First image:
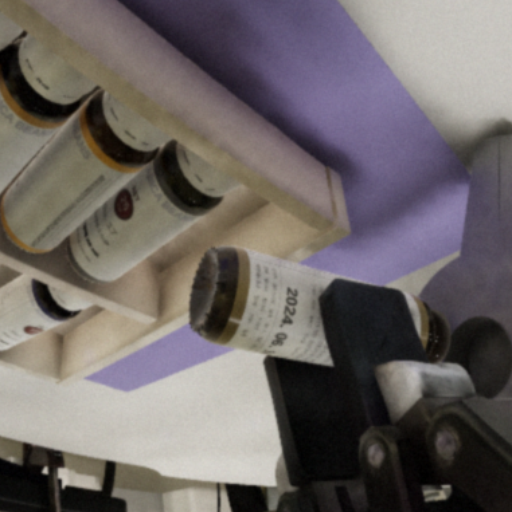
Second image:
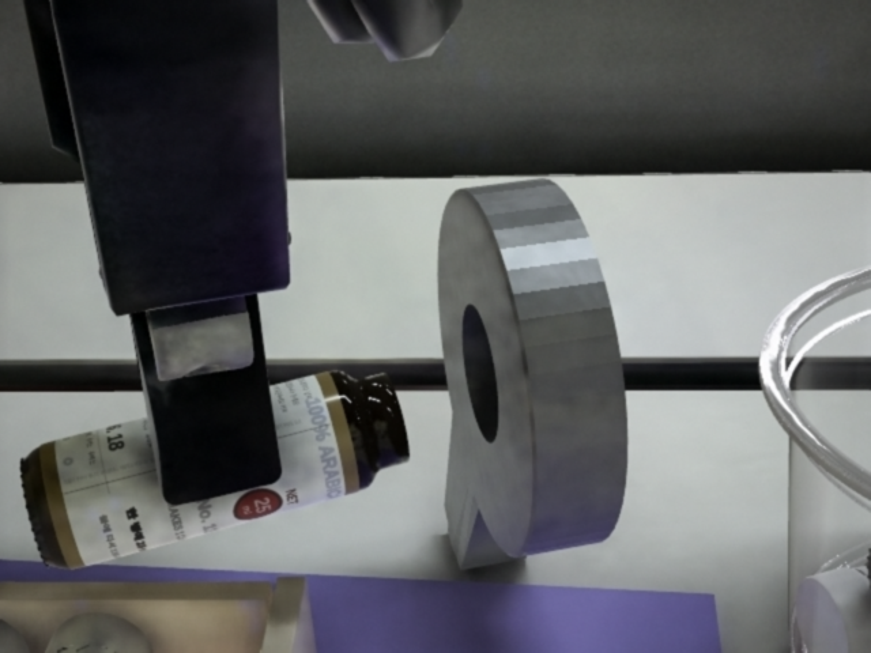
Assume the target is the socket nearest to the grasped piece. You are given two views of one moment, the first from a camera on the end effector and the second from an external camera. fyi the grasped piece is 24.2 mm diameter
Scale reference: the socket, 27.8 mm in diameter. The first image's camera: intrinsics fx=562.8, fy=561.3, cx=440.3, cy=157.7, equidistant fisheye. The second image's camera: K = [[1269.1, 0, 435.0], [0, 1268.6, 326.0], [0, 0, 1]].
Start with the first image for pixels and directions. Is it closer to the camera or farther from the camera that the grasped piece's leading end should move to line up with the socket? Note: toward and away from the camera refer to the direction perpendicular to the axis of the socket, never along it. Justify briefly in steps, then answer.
The first image: leading end at [429, 339], socket at [477, 359]
The second image: leading end at [395, 417], socket at [479, 373]
Let g be the gap along the axis, d the offset away from the first image's camera, and s the offset downward in the first image
s ≈ -4.6 mm
In the first image it looks 14.5 mm out along the axis: 0.64 g + 0.77 d + 0.02 s = 14.5
In the second image it looks 17.6 mm out along the axis: 0.98 g - 0.1 d - 0.18 s = 17.6
Solving: g = 17.6 mm, d = 4.4 mm
Answer: closer
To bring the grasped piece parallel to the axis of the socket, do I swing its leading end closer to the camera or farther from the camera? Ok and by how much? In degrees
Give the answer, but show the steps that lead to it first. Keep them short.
Leading end at [429, 339]
50 mm back along its center line: [277, 308]
If it were straight, that would be at [285, 316]
The difference has a component of 9.6 px farther from the camera
At about 2.07 px/mm, that's 9.6 / 2.07 = 4.6 mm
Its back end leans asin(4.6 / 50) = 5° that way, so its leading end points closer to the camera
Answer: farther, 5°
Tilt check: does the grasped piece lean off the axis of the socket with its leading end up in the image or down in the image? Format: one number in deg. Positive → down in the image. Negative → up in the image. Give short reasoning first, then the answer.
Leading end at [429, 339]
50 mm back along its center line: [277, 308]
If it were straight, that would be at [285, 316]
The difference has a component of 6.9 px up in the image
At about 4.03 px/mm, that's 6.9 / 4.03 = 1.7 mm
Its back end leans asin(1.7 / 50) = 2° that way, so its leading end points down in the image
Answer: +2
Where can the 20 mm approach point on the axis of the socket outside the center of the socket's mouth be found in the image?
[433, 355]
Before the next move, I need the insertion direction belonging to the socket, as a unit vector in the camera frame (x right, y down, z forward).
[0.68, 0.32, 0.66]
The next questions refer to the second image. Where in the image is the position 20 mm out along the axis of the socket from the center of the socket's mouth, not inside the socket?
[380, 388]
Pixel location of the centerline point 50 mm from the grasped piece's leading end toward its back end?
[142, 483]
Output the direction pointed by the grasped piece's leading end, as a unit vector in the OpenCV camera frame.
[0.95, -0.24, 0.20]
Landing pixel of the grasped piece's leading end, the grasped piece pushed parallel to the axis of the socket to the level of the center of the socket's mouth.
[482, 403]
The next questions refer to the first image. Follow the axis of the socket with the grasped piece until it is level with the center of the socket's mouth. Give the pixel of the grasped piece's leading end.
[468, 344]
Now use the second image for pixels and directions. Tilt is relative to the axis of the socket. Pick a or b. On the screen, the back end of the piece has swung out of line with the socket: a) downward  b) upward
a
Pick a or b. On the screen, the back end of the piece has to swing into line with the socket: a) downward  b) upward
b
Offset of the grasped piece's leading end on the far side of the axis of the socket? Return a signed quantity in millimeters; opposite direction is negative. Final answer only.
+1.9
